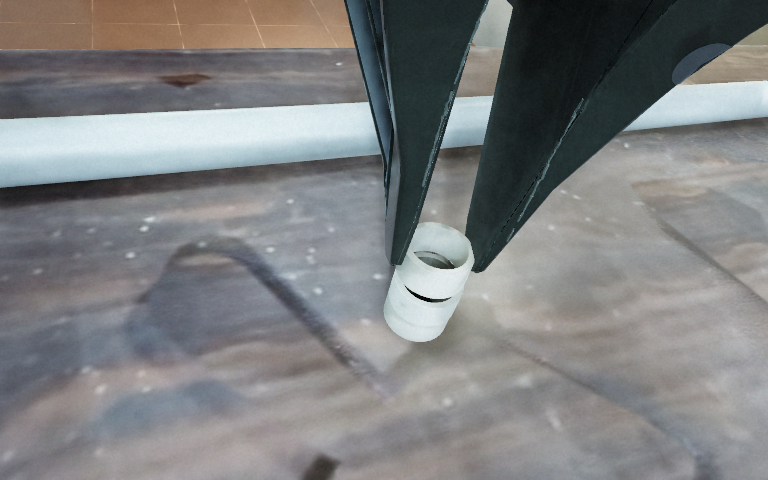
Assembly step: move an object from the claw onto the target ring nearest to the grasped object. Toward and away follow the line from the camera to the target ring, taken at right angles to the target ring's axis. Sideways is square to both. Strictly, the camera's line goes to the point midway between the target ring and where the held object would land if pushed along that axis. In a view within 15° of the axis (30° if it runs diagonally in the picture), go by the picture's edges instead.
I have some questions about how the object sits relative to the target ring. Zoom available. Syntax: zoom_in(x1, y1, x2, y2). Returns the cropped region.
zoom_in(360, 200, 500, 340)
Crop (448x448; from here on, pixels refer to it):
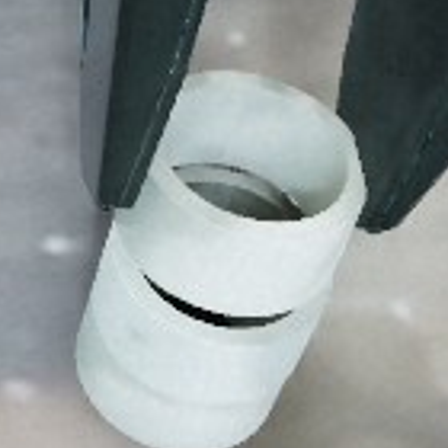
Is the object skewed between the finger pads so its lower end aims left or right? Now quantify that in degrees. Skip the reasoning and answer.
0 deg
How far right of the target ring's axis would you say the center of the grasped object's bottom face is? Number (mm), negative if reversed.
-0.6
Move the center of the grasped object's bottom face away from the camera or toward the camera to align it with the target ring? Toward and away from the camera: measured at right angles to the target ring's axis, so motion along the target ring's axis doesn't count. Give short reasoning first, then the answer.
Lower end at x=225, y=228, target ring at x=223, y=252
Gap along the axis ≈ 1.5 mm
Pushed straight on, it lands at x=221, y=238
Its miss has a component of 11.7 px away from the camera
Scale that way ≈ 8.09 px/mm
Offset = 11.7 / 8.09 = 1.4 mm
Answer: Toward
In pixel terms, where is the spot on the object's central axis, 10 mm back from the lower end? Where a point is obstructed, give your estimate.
x=253, y=153
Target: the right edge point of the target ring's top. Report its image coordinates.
x=331, y=296
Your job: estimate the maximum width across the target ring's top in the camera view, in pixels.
229
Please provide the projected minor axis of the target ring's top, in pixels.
170
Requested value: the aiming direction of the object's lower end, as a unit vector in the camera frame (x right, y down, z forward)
[-0.18, 0.71, 0.68]
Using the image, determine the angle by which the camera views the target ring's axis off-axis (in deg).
41
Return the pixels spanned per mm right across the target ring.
10.8
